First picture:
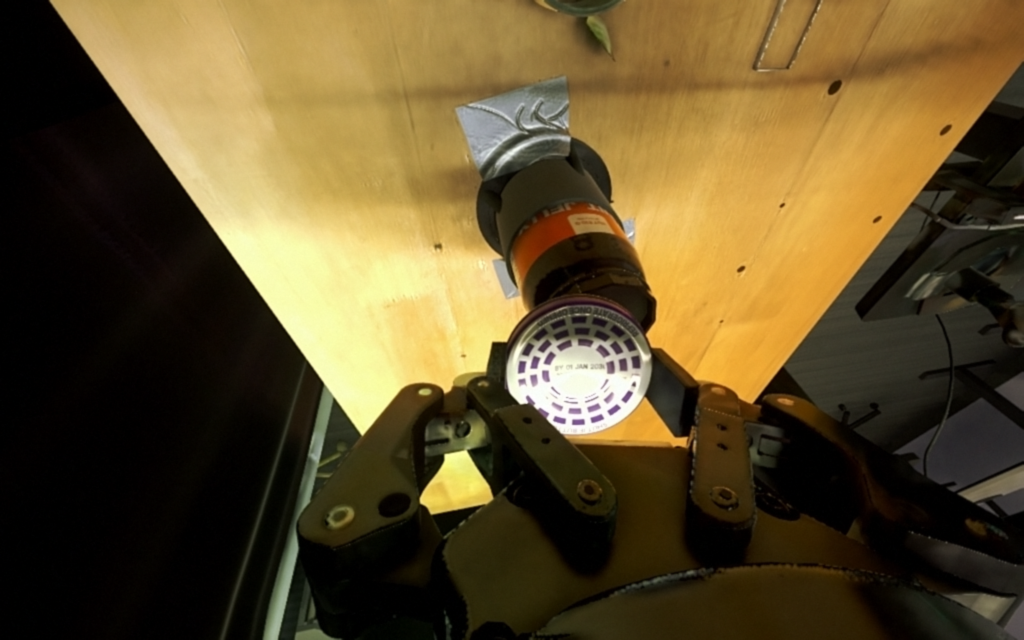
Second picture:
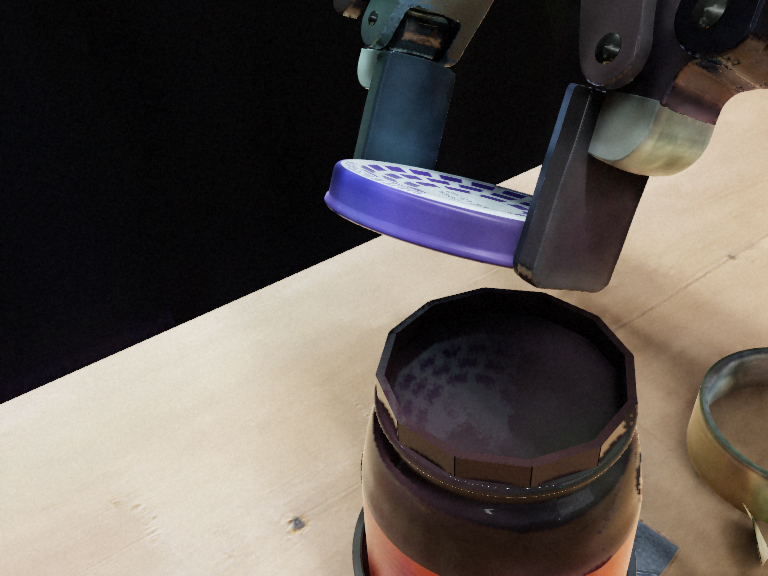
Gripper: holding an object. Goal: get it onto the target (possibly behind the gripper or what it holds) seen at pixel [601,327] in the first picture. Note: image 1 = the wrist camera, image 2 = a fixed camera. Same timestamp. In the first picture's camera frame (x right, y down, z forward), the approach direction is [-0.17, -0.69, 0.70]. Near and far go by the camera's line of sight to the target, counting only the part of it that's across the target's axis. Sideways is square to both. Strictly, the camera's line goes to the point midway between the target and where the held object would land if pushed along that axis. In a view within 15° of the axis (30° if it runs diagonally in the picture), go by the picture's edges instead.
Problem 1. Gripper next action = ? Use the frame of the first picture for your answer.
Tilt the object's rear end 27° away from the viewer, pivoting on its leading end. Move the object 18.4 mm to the right and 12.7 mm away from the viewer. Then guide it straight on.
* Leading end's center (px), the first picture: (575, 364)
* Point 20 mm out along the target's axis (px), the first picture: (616, 357)
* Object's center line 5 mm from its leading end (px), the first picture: (577, 369)
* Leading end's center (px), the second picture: (462, 230)
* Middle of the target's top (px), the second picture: (505, 364)
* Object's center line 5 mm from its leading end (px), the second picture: (467, 210)
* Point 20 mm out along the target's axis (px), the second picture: (509, 296)
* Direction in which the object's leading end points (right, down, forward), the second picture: [-0.22, 0.94, 0.25]
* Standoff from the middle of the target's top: 23.9 mm
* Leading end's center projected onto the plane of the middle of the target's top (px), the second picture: (461, 310)
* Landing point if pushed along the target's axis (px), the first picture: (561, 327)
